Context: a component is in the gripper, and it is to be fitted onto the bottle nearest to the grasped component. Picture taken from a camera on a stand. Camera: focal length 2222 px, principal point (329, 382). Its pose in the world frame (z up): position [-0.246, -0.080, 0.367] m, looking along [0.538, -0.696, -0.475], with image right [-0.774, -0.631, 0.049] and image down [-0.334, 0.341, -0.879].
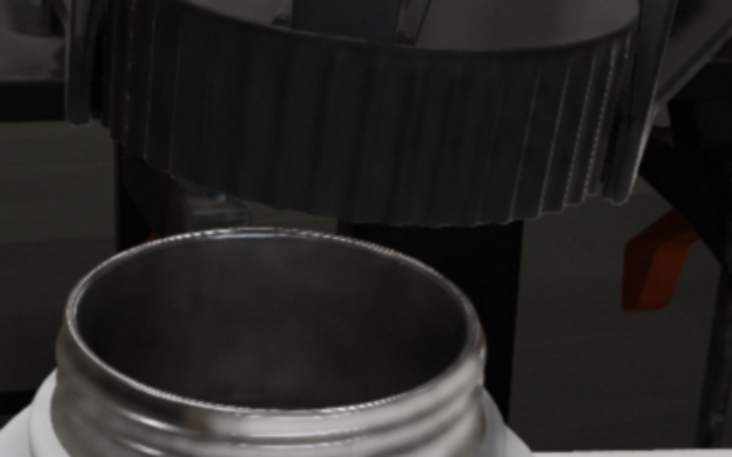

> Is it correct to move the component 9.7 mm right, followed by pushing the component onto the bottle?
Not yet. That move goes the wrong way. Tilt the component's upper end 4 degrees left and 3 degrees towards the camera, pivoting on its leading end. Shift the component 9.7 mm left. Then push it straight on.
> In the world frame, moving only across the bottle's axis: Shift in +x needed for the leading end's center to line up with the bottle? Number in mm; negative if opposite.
7.1
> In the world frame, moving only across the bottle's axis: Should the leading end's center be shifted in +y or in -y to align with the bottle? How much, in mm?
+y, 6.7 mm
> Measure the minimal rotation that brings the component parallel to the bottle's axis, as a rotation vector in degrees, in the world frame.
[-5, 1, 0]
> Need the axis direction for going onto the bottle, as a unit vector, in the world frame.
[0.00, 0.00, -1.00]
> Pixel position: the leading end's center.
(353, 131)
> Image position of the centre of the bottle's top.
(272, 311)
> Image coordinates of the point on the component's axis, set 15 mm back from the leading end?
(368, 21)
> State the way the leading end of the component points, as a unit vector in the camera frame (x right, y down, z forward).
[-0.12, 0.90, 0.42]
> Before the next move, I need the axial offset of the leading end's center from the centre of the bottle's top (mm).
26.7 mm
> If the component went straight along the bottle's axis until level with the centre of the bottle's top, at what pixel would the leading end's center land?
(343, 312)
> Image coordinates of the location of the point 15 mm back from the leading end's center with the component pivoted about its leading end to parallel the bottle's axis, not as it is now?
(360, 23)
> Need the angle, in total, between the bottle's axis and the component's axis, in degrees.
5 degrees
